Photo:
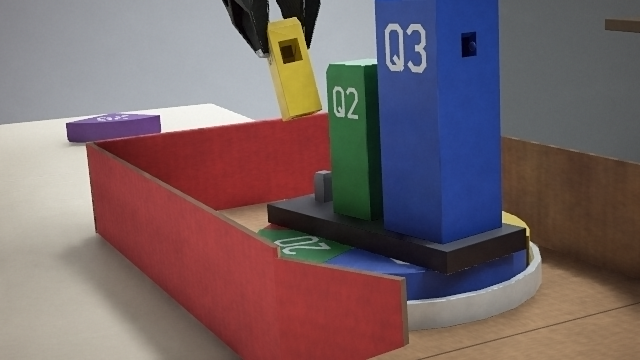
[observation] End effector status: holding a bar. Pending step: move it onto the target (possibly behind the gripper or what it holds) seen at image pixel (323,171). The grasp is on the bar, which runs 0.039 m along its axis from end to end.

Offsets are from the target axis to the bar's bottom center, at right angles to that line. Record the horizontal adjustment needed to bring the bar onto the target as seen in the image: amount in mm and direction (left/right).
7.3 mm right
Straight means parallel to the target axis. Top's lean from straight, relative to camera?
13° away from the camera.
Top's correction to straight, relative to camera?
13° toward the camera.
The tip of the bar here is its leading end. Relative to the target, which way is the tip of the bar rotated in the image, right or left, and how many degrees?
Right, 11 degrees
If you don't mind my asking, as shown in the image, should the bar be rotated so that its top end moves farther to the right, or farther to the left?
Its top end should move 11° farther to the right.
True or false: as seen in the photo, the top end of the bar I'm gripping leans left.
True
